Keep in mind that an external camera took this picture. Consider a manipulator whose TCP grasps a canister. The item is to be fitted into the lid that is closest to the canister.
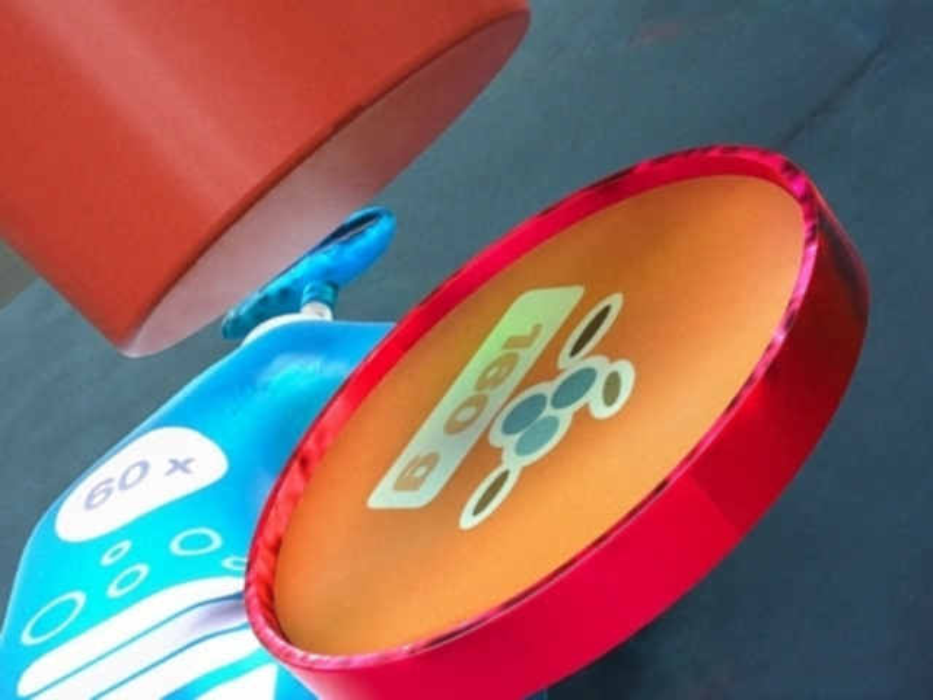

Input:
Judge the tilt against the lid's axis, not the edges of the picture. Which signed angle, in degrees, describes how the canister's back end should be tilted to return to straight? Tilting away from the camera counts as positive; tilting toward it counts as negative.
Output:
-29°
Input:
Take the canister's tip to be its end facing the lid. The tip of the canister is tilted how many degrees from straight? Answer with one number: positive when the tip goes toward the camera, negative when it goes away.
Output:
+29°
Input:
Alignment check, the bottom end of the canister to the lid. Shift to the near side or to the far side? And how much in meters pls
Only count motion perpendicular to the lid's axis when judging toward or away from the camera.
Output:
0.000 m
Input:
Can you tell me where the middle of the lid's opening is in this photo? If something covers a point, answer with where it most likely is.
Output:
[521, 396]
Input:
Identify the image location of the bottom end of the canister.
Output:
[332, 188]
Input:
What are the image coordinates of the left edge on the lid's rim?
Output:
[264, 621]
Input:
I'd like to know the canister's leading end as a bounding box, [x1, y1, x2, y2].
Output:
[127, 10, 536, 361]
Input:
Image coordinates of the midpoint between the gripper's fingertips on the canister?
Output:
[336, 114]
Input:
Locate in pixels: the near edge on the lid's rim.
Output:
[625, 514]
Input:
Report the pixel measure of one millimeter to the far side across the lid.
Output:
2.6
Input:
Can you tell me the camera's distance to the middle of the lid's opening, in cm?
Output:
59.1 cm
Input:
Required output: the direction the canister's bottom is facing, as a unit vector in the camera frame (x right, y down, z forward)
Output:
[0.65, 0.76, -0.08]
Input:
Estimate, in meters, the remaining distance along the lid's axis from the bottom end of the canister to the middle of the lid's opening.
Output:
0.048 m
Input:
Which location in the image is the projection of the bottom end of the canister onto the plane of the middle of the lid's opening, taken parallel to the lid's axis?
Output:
[518, 399]
